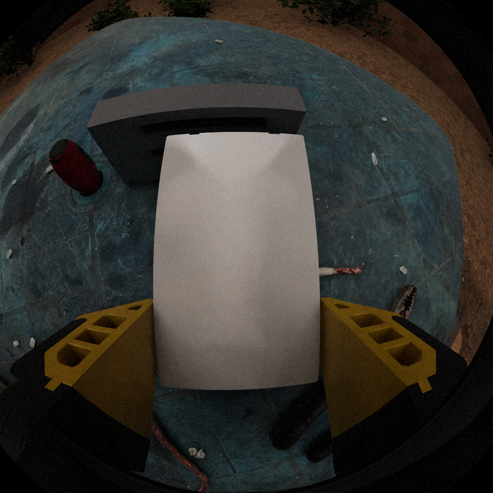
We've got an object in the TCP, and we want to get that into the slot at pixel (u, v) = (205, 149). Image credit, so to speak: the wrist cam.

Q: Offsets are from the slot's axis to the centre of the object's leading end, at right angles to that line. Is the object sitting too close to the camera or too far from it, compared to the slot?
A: Too close

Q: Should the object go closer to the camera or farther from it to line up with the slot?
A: Farther

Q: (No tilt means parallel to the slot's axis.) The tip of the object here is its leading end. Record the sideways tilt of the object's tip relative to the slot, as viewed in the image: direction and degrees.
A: Right, 4°

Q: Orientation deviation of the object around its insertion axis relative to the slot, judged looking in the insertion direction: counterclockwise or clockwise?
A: counterclockwise

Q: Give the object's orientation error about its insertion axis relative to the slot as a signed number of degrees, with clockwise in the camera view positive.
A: -5°

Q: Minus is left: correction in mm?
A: -17.5 mm

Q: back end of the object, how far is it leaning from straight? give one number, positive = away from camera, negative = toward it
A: +4°

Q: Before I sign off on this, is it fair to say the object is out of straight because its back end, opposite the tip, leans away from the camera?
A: Yes
